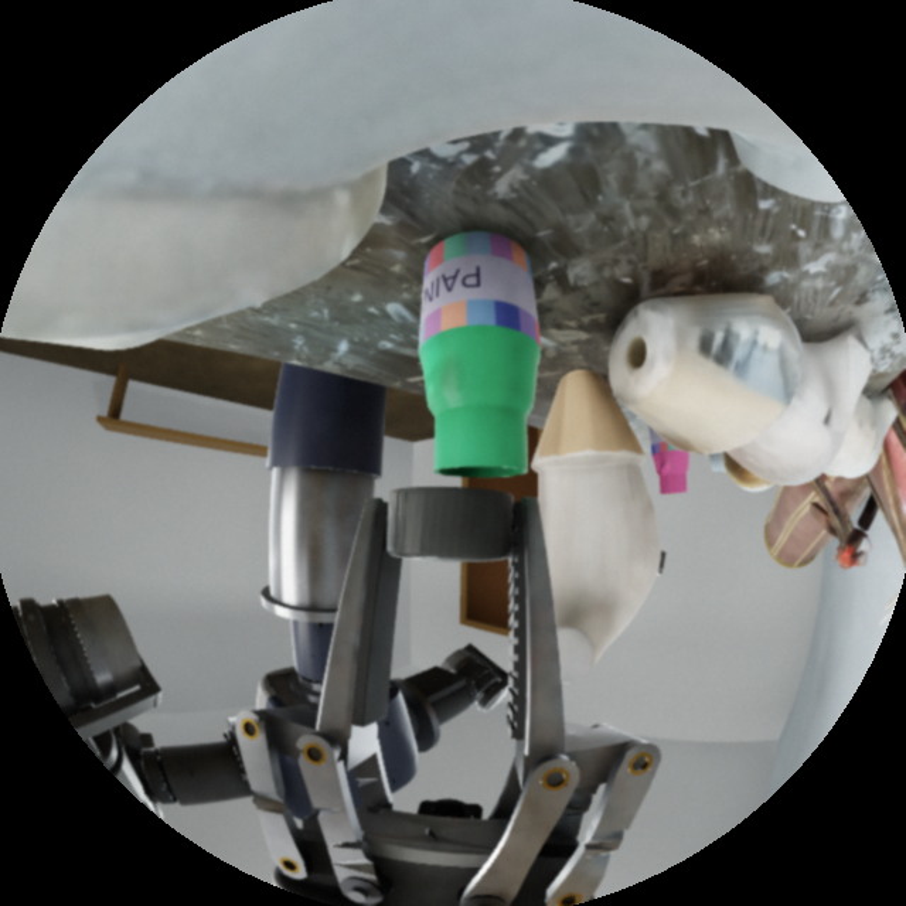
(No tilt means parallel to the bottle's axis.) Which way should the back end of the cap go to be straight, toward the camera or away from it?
Away from the camera, by 4°.

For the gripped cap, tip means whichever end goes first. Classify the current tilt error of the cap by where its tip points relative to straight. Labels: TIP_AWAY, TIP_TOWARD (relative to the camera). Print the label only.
TIP_AWAY

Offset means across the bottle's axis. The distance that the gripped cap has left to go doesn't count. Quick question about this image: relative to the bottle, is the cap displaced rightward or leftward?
It's displaced leftward.
